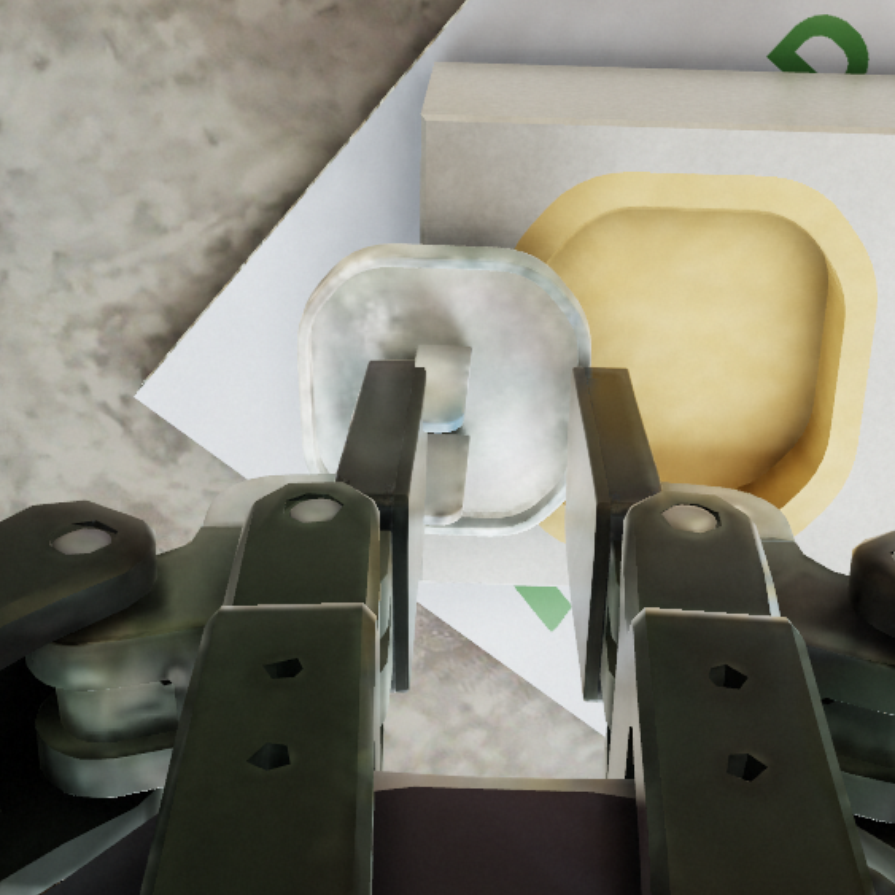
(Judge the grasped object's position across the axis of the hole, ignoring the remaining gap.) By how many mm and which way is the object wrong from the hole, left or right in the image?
29 mm left
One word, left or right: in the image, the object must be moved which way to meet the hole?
right
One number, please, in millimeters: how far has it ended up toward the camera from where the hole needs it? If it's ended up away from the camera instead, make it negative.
+6 mm
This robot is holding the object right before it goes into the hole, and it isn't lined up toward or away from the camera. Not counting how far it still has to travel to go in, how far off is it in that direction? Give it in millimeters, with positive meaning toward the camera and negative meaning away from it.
+6 mm
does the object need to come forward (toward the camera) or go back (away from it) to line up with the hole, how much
back, 6 mm
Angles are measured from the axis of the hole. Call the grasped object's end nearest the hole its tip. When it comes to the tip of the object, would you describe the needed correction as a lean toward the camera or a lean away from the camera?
Away
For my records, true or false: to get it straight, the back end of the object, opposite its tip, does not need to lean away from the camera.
True
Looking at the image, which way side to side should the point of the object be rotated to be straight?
Left
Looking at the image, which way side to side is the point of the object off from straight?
Right
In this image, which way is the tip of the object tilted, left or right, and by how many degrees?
Right, 2 degrees
